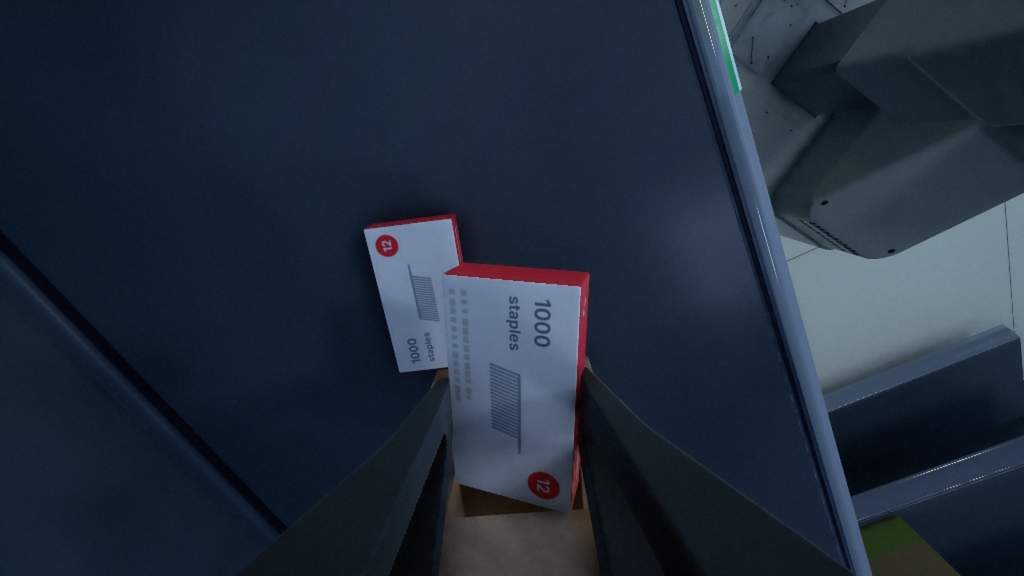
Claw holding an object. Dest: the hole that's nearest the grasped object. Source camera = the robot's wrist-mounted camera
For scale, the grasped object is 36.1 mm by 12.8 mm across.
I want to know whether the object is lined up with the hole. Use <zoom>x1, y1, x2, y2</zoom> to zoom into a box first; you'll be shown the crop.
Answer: <zoom>340, 216, 700, 576</zoom>
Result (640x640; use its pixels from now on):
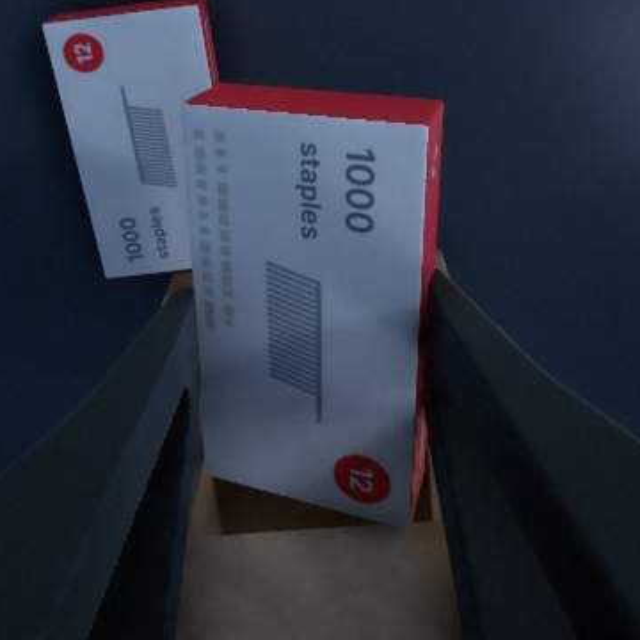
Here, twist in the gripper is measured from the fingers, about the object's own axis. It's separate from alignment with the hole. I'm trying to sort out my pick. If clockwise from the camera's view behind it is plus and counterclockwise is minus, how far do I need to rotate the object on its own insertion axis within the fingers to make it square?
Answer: -20°
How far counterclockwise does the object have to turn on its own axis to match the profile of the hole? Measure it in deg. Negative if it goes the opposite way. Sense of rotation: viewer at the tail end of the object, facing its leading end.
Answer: 18
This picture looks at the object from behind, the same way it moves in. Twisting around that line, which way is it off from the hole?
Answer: Clockwise.
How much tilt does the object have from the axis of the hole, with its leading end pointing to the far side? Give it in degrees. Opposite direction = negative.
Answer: -1
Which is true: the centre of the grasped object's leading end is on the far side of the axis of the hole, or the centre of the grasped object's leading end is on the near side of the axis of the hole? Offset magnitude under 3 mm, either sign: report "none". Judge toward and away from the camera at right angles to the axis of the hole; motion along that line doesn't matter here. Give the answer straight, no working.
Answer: none
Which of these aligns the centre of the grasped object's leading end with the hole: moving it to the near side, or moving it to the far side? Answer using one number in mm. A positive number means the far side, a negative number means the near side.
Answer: 0
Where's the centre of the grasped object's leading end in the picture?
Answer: (314, 474)
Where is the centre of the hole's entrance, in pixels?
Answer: (315, 482)
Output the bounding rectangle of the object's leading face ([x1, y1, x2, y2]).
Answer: [204, 425, 424, 532]
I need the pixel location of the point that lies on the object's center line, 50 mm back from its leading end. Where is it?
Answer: (312, 211)
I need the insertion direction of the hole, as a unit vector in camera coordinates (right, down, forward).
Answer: [0.11, 0.94, 0.33]
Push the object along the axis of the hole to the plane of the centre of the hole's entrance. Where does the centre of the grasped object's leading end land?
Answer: (315, 483)
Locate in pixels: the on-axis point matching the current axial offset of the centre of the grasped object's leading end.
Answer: (313, 473)
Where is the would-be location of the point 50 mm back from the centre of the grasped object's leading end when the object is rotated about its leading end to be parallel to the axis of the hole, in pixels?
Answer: (277, 217)
